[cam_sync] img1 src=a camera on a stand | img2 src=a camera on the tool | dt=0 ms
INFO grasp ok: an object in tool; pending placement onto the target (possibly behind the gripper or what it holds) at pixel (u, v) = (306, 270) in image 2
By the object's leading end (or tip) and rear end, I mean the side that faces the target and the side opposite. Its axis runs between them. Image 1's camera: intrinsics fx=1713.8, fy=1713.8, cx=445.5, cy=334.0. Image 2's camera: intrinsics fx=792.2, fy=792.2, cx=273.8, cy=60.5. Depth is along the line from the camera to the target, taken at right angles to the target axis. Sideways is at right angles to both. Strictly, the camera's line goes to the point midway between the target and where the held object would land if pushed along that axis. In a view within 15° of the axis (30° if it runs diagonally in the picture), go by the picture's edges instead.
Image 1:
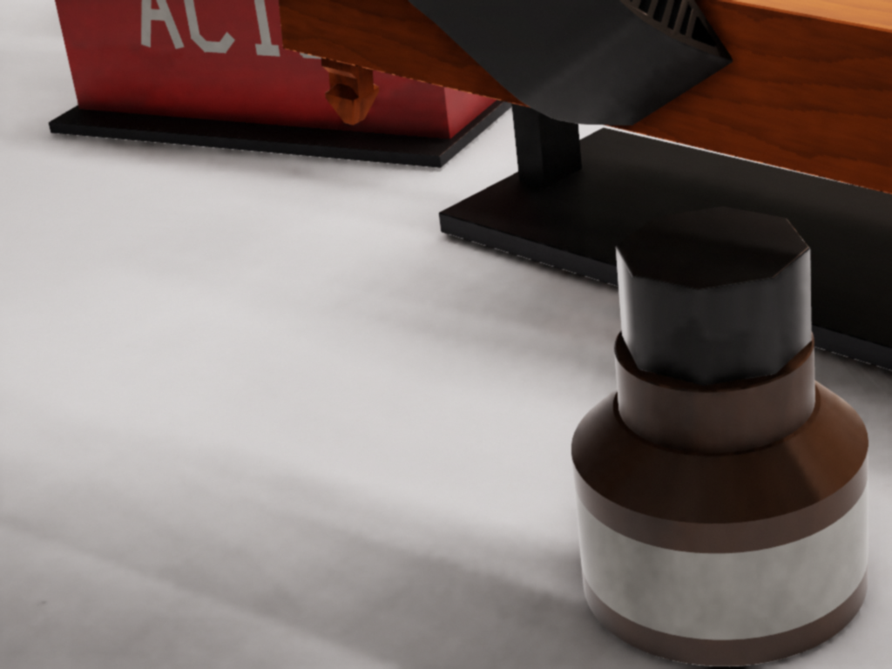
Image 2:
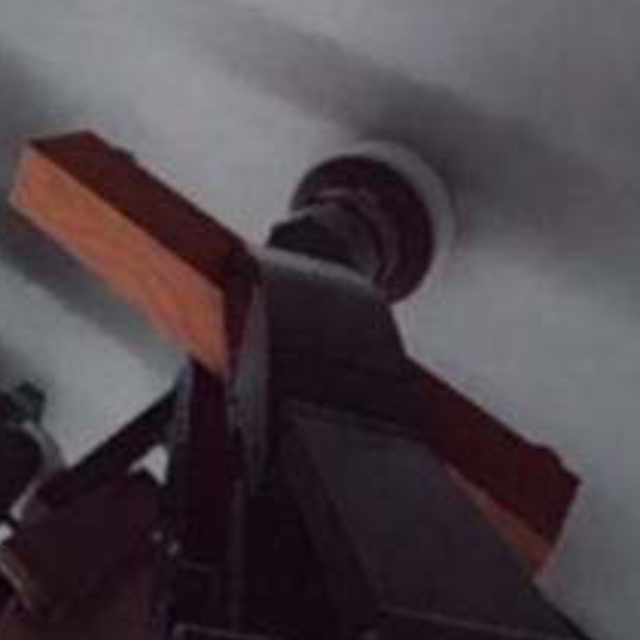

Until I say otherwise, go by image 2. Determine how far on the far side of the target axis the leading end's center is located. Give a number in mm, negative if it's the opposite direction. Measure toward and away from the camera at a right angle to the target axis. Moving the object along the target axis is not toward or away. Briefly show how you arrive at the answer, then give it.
Image 2: leading end at (310, 285), target at (306, 270)
Image 1: leading end at (684, 208), target at (710, 245)
Let g be the gap along the axis, d the offset away from image 2's camera, and s the offset downward in image 2
s ≈ 4.0 mm
In image 2 it looks 1.5 mm out along the axis: 0.54 g + 0.84 d - 0.01 s = 1.5
In image 1 it looks 6.4 mm out along the axis: 0.9 g + 0.24 d + 0.36 s = 6.4
Solving: g = 6.1 mm, d = -2.1 mm
So: -2.1
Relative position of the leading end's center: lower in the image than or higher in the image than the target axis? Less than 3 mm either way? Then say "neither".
Lower
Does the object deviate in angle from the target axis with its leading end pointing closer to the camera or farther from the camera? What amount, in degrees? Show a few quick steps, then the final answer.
If it were straight, the object would be seen about 33° from end-on
It's seen about 36° from end-on
Its rear end leans 36 - 33 = 3° farther from the camera, so its leading end points closer to the camera
So: Closer, 3 degrees
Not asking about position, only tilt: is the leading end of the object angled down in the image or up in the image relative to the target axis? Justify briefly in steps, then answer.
Leading end at (310, 285)
10 mm back along its center line: (292, 296)
If it were straight, that would be at (294, 297)
The difference has a component of 2.4 px up in the image
At about 3.82 px/mm, that's 2.4 / 3.82 = 0.6 mm
Its rear end leans asin(0.6 / 10) = 3° that way, so its leading end points down in the image
So: Down
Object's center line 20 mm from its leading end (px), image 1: (688, 96)
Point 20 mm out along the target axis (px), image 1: (705, 133)
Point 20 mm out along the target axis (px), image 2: (274, 294)
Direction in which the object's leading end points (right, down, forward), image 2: [0.54, -0.07, 0.84]
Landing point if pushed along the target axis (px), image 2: (319, 278)
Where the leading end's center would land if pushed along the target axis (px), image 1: (686, 241)
